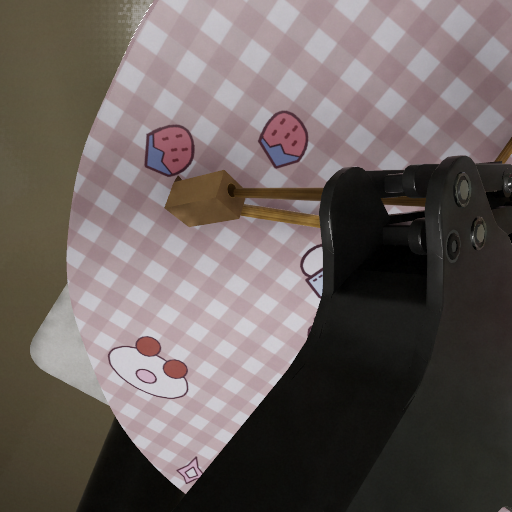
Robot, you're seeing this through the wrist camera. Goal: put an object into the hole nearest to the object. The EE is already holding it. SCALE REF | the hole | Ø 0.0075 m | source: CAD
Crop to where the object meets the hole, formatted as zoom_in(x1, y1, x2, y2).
zoom_in(200, 140, 300, 240)
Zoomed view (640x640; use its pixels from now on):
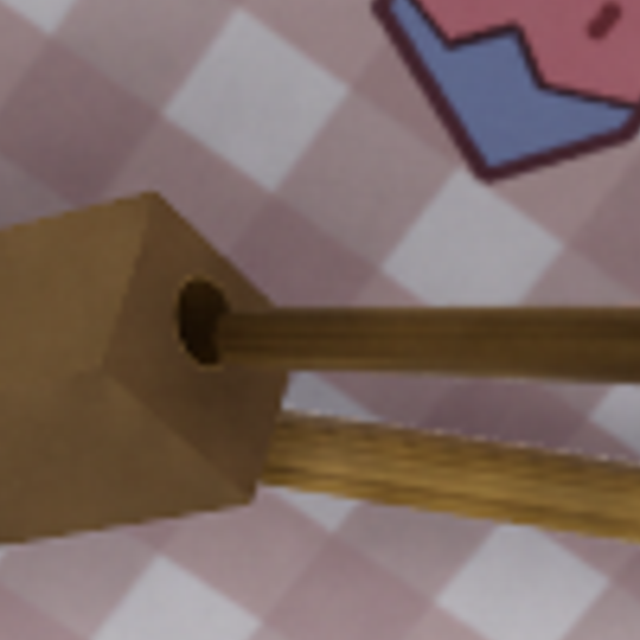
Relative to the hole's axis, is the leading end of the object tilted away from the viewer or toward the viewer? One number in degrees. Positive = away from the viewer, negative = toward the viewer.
18
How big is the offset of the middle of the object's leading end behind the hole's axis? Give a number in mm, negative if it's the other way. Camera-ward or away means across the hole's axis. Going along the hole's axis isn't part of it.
0.8
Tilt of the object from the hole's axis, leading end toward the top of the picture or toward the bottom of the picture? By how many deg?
7 deg up
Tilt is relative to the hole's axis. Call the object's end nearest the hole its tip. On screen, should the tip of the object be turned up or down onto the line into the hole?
down
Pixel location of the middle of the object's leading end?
(232, 336)
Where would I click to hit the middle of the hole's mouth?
(204, 322)
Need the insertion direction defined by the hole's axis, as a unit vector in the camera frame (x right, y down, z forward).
[-0.79, 0.08, 0.61]
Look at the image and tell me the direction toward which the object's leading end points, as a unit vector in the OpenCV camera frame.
[-0.59, -0.11, 0.80]
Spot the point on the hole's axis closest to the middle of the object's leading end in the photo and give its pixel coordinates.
(222, 318)
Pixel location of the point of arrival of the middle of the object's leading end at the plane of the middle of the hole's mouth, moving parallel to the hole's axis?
(214, 340)
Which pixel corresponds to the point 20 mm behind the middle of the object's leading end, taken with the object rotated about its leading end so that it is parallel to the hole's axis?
(421, 297)
